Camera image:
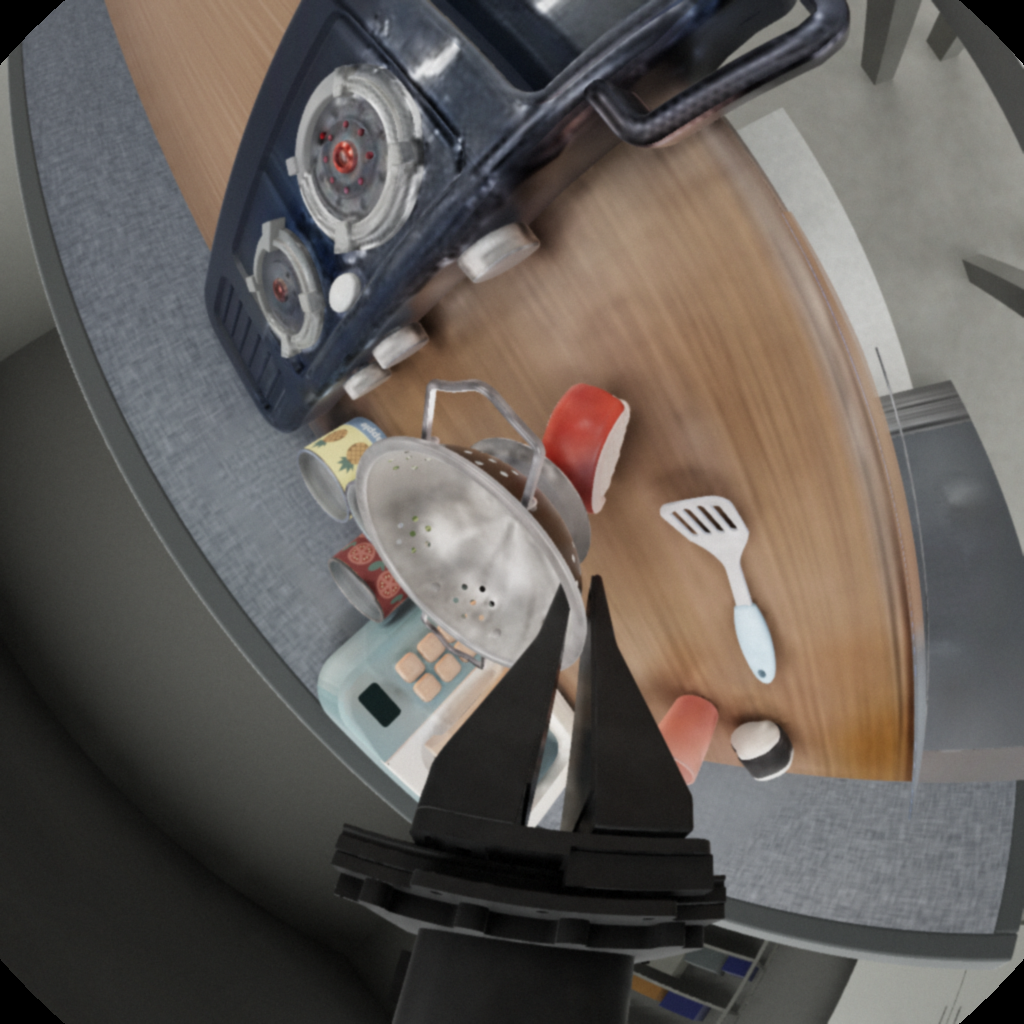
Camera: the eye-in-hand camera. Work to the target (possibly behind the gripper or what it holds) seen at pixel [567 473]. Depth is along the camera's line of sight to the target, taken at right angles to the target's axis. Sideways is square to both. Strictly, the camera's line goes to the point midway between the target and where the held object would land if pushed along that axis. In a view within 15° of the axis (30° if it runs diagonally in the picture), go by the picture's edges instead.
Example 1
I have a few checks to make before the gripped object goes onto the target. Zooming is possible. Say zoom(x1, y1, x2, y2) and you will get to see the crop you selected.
zoom(430, 430, 620, 620)
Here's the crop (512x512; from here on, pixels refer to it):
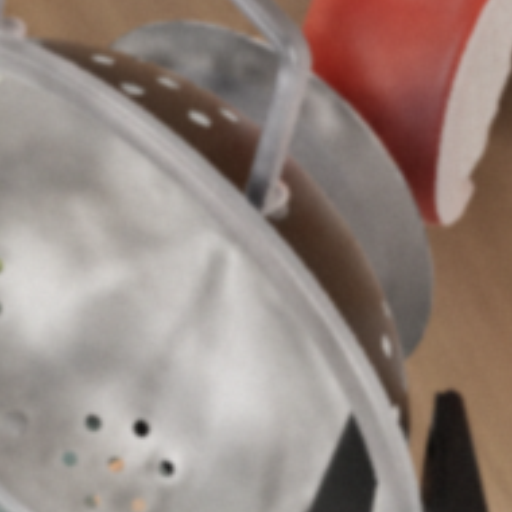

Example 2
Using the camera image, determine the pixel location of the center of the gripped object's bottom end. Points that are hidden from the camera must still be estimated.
(246, 213)

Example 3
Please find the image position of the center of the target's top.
(370, 117)

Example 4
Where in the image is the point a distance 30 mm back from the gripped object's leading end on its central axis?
(110, 343)

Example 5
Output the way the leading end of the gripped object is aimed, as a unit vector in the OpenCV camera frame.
[0.59, -0.55, 0.59]

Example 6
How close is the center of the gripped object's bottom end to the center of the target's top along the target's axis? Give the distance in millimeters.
26.0 mm

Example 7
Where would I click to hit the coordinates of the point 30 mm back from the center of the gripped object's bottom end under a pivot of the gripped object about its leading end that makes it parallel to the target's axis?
(109, 342)

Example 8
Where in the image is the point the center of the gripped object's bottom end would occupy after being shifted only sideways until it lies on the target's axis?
(273, 211)

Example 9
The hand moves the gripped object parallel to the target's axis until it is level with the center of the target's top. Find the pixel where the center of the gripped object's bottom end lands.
(344, 120)

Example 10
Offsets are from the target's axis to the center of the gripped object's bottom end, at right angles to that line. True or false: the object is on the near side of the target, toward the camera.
False

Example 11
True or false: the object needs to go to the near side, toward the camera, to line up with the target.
True

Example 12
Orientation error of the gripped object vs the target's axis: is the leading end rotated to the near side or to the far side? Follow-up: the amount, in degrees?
0°
